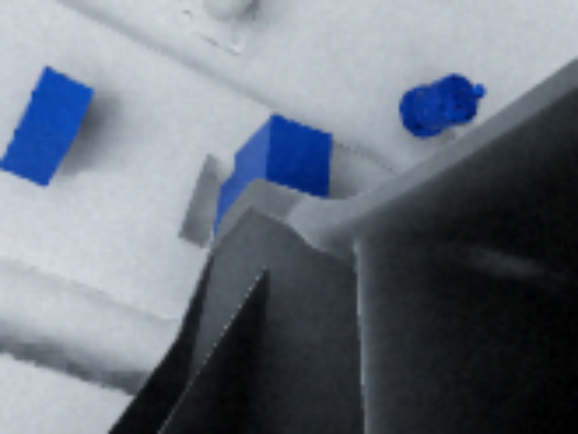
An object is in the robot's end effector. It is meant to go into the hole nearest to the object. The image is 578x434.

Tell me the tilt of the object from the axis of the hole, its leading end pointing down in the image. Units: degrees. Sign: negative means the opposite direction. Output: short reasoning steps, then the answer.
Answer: Leading end at (234, 229)
20 mm back along its center line: (279, 192)
If it were straight, that would be at (281, 218)
The difference has a component of 25.3 px up in the image
At about 5.8 px/mm, that's 25.3 / 5.8 = 4.4 mm
Its back end leans asin(4.4 / 20) = 13° that way, so its leading end points down in the image
Answer: 13
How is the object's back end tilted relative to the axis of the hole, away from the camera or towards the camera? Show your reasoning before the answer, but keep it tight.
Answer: Leading end at (234, 229)
20 mm back along its center line: (279, 192)
If it were straight, that would be at (281, 218)
The difference has a component of 6.5 px away from the camera
At about 5.08 px/mm, that's 6.5 / 5.08 = 1.3 mm
Its back end leans asin(1.3 / 20) = 4° that way, so its leading end points towards the camera
Answer: Away
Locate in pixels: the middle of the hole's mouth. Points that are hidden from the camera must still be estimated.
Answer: (215, 203)
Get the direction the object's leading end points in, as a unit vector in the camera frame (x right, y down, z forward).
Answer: [-0.39, 0.37, 0.84]
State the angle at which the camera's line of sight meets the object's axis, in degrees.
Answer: 30
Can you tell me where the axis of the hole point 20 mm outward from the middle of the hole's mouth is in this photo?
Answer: (257, 189)
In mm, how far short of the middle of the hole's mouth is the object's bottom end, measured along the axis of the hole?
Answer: 4.9 mm
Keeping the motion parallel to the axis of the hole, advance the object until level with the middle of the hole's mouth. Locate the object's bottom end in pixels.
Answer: (224, 231)
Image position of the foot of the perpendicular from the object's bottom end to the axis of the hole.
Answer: (224, 200)
